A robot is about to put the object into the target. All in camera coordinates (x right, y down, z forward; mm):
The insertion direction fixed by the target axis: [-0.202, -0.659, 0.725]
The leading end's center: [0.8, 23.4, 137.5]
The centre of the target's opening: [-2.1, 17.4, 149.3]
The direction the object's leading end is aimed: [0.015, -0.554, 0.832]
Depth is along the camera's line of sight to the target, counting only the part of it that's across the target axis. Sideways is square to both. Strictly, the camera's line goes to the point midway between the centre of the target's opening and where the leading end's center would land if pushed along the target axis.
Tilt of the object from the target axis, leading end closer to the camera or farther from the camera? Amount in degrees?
farther, 11 deg

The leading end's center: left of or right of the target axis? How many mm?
right, 0.9 mm

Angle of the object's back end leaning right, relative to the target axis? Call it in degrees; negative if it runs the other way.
-11

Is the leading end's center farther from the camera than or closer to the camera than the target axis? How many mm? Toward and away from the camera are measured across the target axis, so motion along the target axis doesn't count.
closer, 3.5 mm
